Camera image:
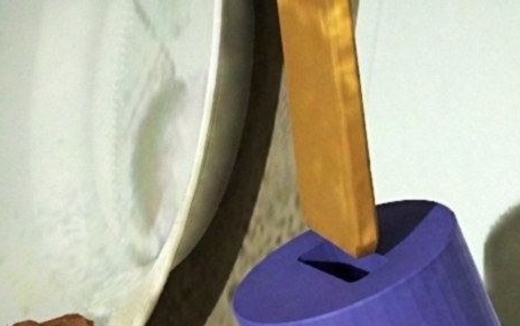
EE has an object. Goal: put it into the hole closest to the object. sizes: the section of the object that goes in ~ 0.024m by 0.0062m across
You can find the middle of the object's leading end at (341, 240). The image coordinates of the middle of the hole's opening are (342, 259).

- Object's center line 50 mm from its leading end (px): (313, 12)
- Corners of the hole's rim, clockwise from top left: (294, 259), (332, 236), (392, 259), (352, 284)
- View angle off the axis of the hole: 69°
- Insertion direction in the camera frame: [0.37, 0.86, 0.35]
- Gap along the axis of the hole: 4 mm
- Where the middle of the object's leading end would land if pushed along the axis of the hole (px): (349, 258)
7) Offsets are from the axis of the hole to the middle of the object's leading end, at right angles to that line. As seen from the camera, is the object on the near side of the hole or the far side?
near
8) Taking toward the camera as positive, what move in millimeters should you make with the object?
-1 mm
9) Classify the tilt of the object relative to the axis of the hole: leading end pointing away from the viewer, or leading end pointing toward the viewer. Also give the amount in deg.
Away, 6°
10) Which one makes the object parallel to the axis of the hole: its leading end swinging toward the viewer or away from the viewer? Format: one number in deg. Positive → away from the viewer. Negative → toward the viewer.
-6
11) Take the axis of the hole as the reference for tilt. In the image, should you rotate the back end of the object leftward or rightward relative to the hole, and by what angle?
Leftward, 15°
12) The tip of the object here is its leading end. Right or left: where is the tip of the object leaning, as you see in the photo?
left
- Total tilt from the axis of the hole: 16°
